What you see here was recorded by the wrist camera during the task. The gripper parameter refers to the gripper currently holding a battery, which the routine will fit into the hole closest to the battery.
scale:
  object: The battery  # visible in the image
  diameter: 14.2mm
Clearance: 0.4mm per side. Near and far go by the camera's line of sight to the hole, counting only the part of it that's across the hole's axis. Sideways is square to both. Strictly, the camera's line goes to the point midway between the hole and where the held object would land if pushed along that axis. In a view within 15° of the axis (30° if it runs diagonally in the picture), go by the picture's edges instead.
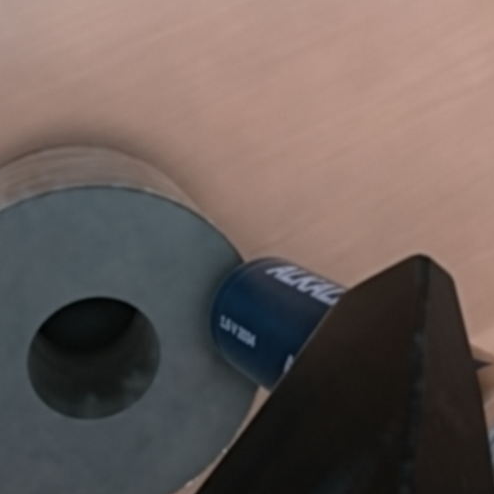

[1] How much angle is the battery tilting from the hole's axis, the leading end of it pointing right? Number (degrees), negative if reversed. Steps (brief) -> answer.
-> Leading end at [262, 312]
10 mm back along its center line: [299, 334]
If it were straight, that would be at [281, 335]
The difference has a component of 17.2 px right
At about 9.0 px/mm, that's 17.2 / 9.0 = 1.9 mm
Its tail end leans asin(1.9 / 10) = 11° that way, so its leading end points left
Answer: -11

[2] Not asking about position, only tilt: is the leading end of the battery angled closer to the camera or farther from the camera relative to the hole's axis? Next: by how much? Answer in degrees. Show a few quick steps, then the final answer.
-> Leading end at [262, 312]
10 mm back along its center line: [299, 334]
If it were straight, that would be at [281, 335]
The difference has a component of 8.3 px farther from the camera
At about 8.3 px/mm, that's 8.3 / 8.3 = 1.0 mm
Its tail end leans asin(1.0 / 10) = 6° that way, so its leading end points closer to the camera
Answer: Closer, 6°

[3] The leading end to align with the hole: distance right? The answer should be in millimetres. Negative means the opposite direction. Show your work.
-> Leading end at [262, 312], hole at [95, 358]
Gap along the axis ≈ 3.5 mm
Pushed straight in, it lands at [256, 304]
Its miss has a component of 168.2 px right
Scale that way ≈ 8.6 px/mm
Offset = 168.2 / 8.6 = 19.6 mm
Answer: -19.6
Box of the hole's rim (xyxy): [27, 296, 160, 419]
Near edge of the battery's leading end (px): [241, 262]
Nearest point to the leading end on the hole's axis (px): [97, 367]
